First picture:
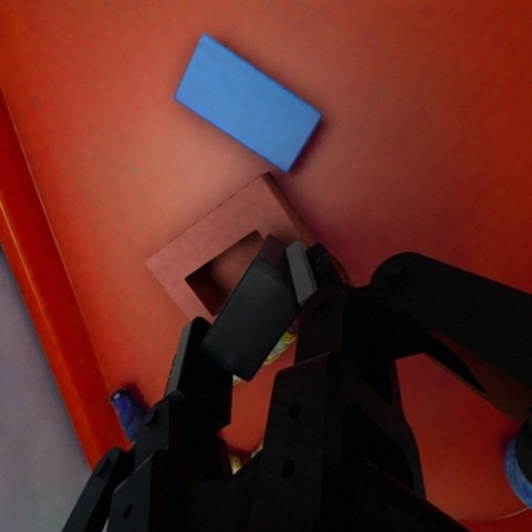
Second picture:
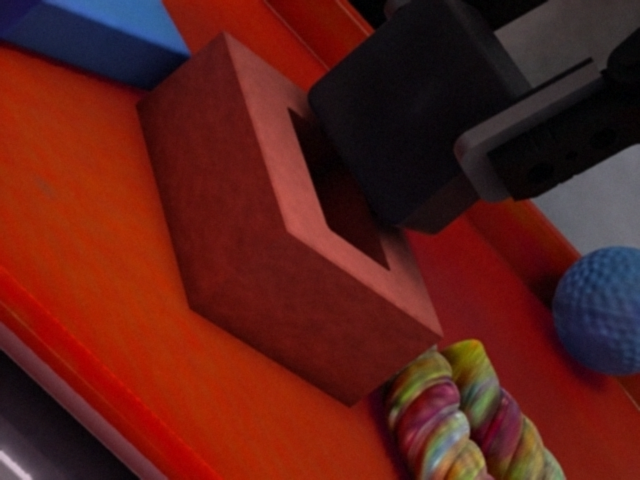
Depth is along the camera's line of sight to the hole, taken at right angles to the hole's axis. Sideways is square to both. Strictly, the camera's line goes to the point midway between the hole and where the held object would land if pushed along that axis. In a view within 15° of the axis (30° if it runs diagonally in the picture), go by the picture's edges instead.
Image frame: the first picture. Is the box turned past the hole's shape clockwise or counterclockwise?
counterclockwise
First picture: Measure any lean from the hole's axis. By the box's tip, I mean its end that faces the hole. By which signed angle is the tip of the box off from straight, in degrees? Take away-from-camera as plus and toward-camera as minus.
+1.7°
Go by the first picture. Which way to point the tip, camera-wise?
Toward the camera.
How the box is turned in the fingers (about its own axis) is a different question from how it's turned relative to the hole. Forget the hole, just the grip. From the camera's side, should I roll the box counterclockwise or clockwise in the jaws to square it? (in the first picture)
clockwise
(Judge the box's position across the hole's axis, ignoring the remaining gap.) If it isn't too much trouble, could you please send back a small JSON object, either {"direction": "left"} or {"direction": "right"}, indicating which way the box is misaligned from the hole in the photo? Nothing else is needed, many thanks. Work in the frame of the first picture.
{"direction": "right"}
